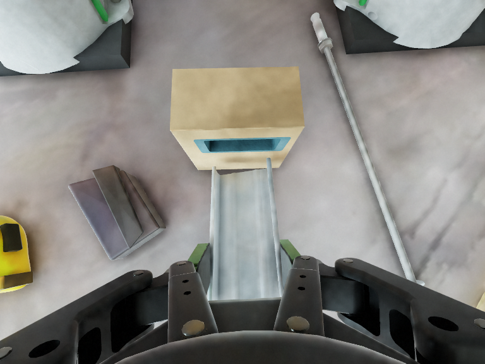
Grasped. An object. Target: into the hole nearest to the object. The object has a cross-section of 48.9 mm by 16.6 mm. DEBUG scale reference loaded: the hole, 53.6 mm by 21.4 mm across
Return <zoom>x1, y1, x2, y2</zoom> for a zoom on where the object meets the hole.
<zoom>130, 80, 350, 300</zoom>
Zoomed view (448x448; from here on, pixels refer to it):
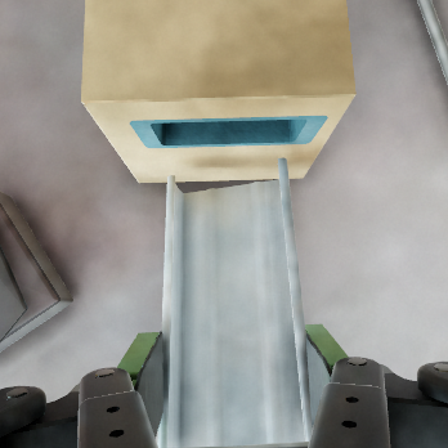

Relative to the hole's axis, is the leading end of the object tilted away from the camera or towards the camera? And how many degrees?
Away, 14°

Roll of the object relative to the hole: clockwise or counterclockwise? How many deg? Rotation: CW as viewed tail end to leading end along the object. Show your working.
Across its leading end, its midline runs from (173, 185) to (288, 168)
Matched to the hole, that would run from (170, 178) to (288, 175)
So it's rolled about 14° counterclockwise
Final answer: Counterclockwise, 14°

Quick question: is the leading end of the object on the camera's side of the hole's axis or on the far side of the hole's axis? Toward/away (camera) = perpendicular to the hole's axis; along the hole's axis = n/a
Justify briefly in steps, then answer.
Leading end at (229, 177), hole at (228, 133)
Gap along the axis ≈ 9.3 mm
Pushed straight in, it lands at (228, 155)
Its miss has a component of 22.2 px away from the camera
Scale that way ≈ 0.92 px/mm
Offset = 22.2 / 0.92 = 24.1 mm
Final answer: Far side

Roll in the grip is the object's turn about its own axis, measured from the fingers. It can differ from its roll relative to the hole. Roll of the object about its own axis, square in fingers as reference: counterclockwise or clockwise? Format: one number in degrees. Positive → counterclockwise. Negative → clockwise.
13
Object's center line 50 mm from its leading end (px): (234, 296)
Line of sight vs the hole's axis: 68°
